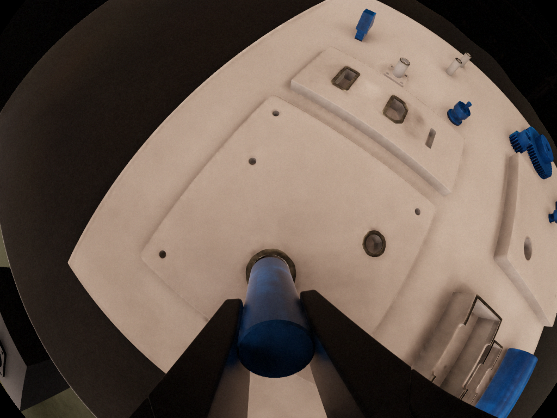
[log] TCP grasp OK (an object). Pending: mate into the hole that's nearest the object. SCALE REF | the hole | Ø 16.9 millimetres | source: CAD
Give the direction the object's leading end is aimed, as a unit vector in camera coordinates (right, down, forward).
[-0.06, -0.04, 1.00]
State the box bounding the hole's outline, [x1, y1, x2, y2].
[250, 254, 290, 293]
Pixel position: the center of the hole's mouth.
(270, 274)
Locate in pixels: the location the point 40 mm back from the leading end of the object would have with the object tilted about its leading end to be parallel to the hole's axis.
(268, 287)
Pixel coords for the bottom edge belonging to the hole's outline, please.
(270, 294)
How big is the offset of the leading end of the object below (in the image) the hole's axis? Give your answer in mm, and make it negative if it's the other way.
0.1
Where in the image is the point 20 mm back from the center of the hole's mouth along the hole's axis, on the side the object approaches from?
(269, 278)
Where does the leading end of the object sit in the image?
(270, 275)
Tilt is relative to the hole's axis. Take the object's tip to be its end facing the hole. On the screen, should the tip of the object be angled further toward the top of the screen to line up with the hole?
No
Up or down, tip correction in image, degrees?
Down 15°
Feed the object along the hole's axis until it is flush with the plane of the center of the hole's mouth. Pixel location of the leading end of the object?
(270, 274)
